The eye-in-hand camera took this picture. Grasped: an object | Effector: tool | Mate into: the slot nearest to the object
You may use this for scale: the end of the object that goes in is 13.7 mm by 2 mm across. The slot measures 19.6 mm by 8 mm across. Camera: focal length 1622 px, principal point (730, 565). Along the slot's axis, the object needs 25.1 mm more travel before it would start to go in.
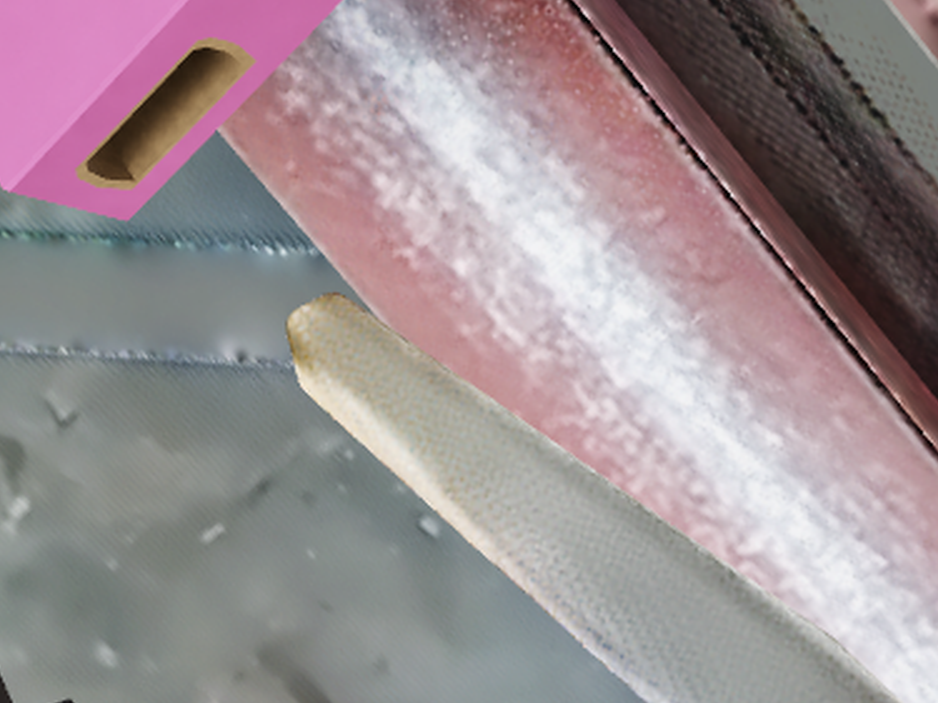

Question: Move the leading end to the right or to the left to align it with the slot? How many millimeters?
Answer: left, 0.2 mm
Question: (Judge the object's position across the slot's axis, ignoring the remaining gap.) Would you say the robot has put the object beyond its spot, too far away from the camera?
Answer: Yes
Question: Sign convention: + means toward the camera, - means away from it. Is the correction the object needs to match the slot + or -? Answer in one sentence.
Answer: The correction is +.
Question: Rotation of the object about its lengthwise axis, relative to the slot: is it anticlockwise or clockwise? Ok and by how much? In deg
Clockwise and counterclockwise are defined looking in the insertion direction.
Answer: clockwise, 10°
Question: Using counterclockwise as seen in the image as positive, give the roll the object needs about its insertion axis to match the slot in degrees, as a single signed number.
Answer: 10
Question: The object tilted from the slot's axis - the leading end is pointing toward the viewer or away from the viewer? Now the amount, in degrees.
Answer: away, 1°
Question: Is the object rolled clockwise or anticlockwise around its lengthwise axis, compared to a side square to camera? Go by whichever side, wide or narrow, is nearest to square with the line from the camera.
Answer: anticlockwise
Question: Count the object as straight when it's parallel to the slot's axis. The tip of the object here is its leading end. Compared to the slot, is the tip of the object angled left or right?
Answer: Left.
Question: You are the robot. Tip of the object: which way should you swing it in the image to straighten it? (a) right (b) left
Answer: a
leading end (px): (294, 309)
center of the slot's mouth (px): (164, 116)
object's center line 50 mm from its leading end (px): (663, 614)
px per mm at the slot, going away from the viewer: 5.8
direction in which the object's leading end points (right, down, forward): [-0.77, -0.62, 0.17]
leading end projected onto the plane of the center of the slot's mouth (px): (173, 125)
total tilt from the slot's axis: 16°
